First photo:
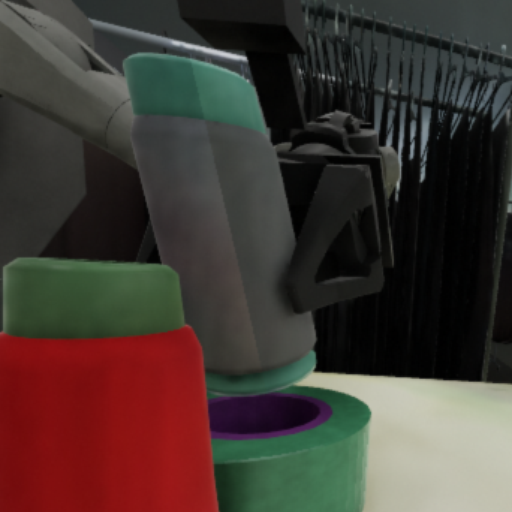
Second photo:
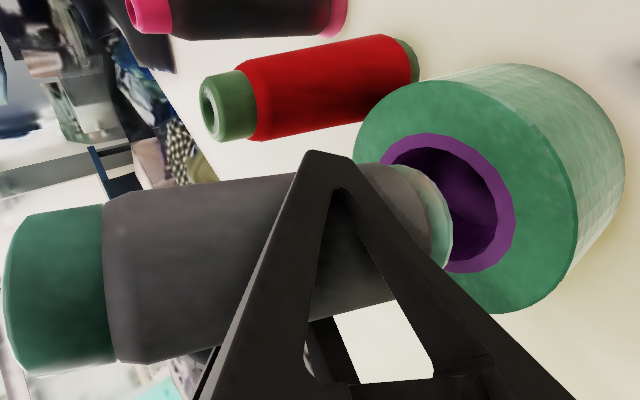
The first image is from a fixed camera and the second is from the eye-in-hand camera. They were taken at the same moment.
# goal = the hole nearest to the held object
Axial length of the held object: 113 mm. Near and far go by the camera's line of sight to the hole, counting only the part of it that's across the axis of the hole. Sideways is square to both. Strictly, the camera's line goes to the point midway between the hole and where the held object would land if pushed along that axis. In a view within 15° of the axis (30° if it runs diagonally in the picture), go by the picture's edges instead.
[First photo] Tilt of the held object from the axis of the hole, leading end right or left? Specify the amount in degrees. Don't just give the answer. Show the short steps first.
Leading end at (261, 369)
50 mm back along its center line: (233, 261)
If it were straight, that would be at (261, 261)
The difference has a component of 28.0 px left
At about 2.82 px/mm, that's 28.0 / 2.82 = 9.9 mm
Its tail end leans asin(9.9 / 50) = 11° that way, so its leading end points right
Answer: 11 deg right
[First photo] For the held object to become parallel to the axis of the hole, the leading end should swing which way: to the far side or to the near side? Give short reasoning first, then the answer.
If it were straight, the held object would be seen about 77° from end-on
It's seen about 66° from end-on
Its tail end leans 77 - 66 = 11° to the near side, so its leading end points to the far side
Answer: Near side
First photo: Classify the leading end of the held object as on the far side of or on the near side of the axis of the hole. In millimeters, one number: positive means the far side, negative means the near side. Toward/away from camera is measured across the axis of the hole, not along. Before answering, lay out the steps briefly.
The first photo: leading end at (261, 369), hole at (260, 412)
The second photo: leading end at (400, 224), hole at (432, 205)
Let g be the gap along the axis, d the offset away from the first photo's camera, and s the offset to the right in the first photo
s ≈ 0.1 mm
In the first photo it looks 19.8 mm out along the axis: 0.95 g + 0.33 d = 19.8
In the second photo it looks 0.1 mm across the axis (down is positive): 0.84 d + 0.54 s = 0.1
Solving: g = 20.8 mm, d = 0.1 mm
Answer: +0.1
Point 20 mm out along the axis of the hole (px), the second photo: (401, 223)
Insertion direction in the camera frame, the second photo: [0.78, -0.35, 0.52]
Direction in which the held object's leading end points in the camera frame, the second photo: [0.87, -0.07, 0.49]
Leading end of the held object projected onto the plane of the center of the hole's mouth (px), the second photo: (432, 206)
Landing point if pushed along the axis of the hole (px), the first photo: (260, 412)
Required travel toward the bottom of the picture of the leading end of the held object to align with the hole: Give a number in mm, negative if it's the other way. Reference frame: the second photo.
-0.1
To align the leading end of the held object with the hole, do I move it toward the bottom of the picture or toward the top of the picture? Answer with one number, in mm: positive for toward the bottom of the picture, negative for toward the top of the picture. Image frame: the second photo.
-0.1
